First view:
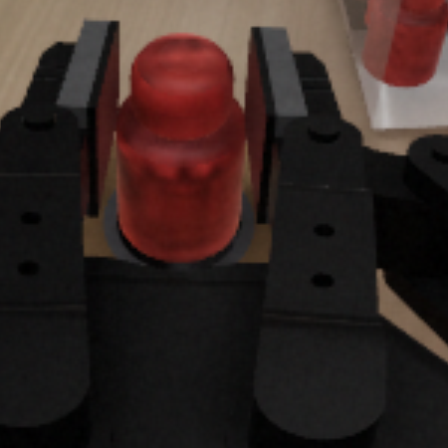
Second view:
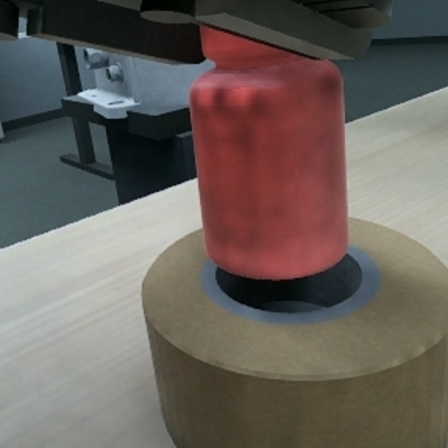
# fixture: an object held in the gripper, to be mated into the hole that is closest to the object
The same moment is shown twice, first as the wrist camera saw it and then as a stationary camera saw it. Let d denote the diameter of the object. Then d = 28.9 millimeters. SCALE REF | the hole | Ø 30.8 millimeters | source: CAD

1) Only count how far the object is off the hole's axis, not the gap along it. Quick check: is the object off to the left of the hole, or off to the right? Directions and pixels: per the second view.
It's off to the left.
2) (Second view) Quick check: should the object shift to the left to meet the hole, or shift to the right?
It should shift to the right.
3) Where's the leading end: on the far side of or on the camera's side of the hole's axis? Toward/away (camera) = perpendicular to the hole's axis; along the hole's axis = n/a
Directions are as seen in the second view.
camera's side
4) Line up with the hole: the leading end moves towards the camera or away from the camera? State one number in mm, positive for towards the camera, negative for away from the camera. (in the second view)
-3
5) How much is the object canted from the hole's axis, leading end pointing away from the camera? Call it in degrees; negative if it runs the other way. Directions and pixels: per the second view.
-0.4
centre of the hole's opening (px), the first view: x=178, y=220
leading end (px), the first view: x=179, y=214
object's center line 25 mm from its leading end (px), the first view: x=180, y=149
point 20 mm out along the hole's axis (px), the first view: x=180, y=172
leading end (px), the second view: x=274, y=245
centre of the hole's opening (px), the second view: x=285, y=270
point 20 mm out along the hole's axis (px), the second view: x=280, y=185
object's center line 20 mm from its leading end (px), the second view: x=267, y=153
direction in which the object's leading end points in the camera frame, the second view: [0.14, 0.94, 0.31]
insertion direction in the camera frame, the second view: [0.14, 0.94, 0.32]
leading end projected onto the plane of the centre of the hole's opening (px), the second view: x=276, y=277
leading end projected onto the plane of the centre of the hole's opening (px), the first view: x=178, y=232
